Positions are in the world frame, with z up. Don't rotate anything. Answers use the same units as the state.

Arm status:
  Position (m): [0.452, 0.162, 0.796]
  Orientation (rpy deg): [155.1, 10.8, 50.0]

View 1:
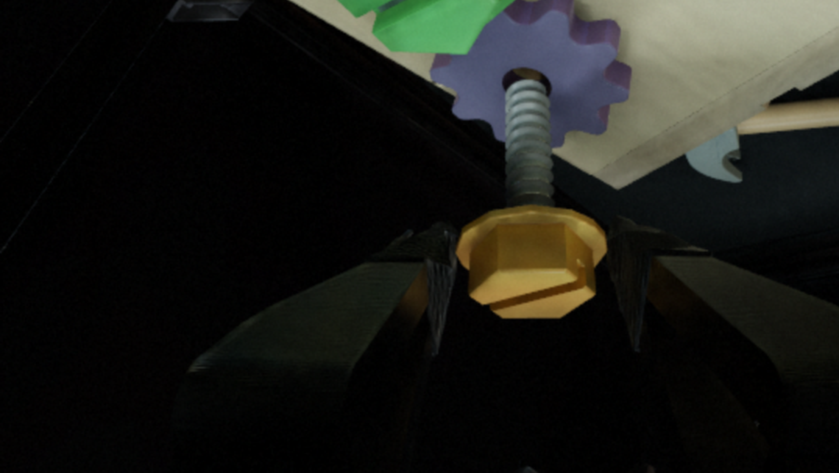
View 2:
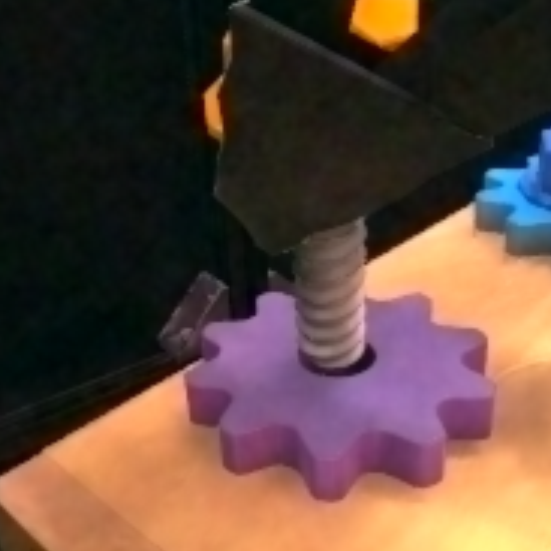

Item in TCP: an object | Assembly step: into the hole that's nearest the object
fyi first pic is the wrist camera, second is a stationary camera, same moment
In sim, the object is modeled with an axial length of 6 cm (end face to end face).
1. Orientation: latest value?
[155.1, 10.8, 50.0]
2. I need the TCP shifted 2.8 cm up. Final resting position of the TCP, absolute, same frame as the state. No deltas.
[0.452, 0.162, 0.824]
